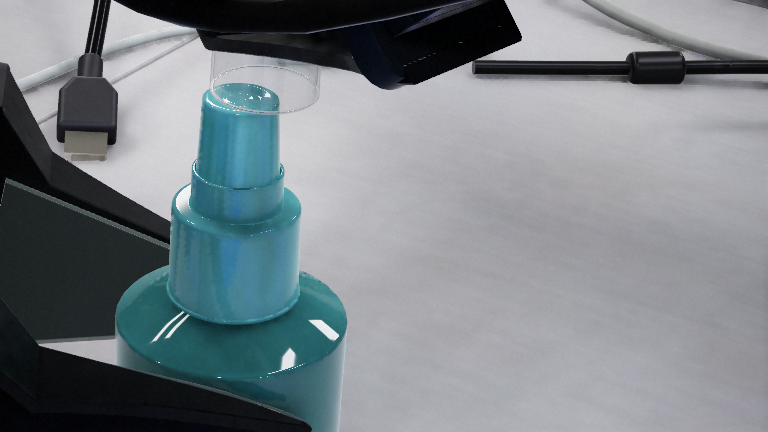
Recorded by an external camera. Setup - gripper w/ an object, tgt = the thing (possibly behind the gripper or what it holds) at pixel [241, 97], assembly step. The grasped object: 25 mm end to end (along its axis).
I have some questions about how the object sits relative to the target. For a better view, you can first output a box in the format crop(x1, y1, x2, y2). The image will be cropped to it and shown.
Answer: crop(170, 0, 370, 200)
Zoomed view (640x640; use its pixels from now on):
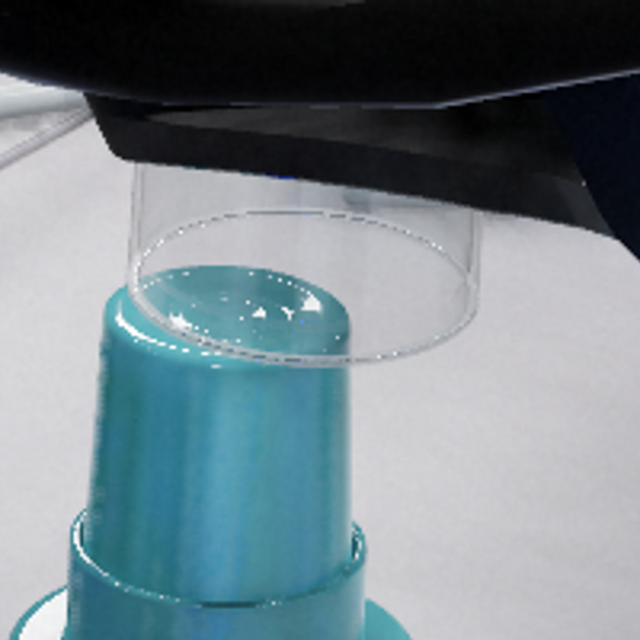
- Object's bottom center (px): [303, 288]
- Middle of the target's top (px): [227, 310]
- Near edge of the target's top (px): [224, 364]
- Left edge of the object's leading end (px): [126, 278]
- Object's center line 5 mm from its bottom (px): [307, 210]
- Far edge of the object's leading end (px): [305, 213]
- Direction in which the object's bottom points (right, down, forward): [-0.09, 0.86, 0.50]
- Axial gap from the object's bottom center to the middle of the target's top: 1.6 mm
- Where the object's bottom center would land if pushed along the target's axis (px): [302, 313]
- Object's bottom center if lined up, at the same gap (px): [228, 285]
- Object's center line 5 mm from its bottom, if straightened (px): [307, 209]
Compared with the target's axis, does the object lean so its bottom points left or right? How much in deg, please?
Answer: 0°
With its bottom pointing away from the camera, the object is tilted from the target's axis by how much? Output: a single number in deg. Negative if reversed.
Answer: 1
